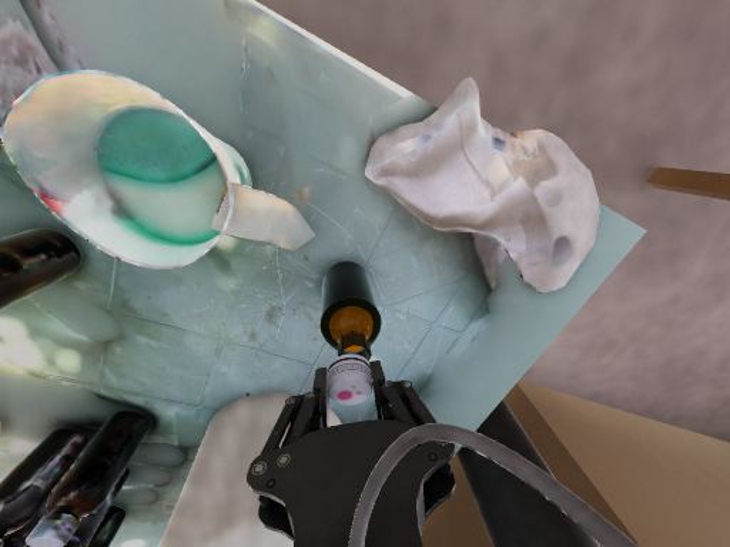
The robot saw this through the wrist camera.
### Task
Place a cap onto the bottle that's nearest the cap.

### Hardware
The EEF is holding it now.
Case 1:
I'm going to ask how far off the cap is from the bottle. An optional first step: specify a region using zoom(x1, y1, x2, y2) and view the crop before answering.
zoom(260, 290, 410, 440)
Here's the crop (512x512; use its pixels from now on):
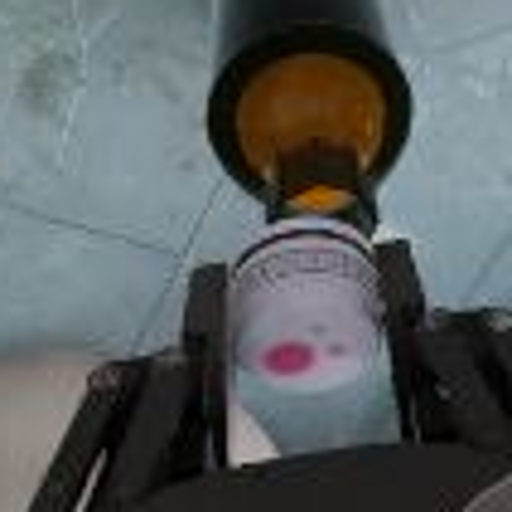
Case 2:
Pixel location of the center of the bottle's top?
(322, 226)
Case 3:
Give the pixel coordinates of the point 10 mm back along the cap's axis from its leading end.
(305, 310)
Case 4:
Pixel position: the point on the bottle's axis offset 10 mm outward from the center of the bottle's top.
(326, 261)
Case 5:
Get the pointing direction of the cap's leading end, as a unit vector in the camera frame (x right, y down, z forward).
[-0.11, -0.54, 0.84]
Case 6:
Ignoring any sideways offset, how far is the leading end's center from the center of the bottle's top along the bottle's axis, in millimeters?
7.0 mm
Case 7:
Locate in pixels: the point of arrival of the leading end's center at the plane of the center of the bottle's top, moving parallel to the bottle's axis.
(300, 242)
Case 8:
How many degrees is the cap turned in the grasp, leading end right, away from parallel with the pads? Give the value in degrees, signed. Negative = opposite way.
0
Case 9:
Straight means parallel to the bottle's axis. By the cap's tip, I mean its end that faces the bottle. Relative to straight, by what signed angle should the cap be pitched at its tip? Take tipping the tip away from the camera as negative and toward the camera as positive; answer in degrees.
-7°
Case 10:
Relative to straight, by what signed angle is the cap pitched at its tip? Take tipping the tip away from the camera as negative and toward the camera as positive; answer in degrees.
+7°
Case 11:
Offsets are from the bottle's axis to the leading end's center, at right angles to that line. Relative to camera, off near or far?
Far
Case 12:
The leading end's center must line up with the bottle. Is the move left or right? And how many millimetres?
4.8 mm right
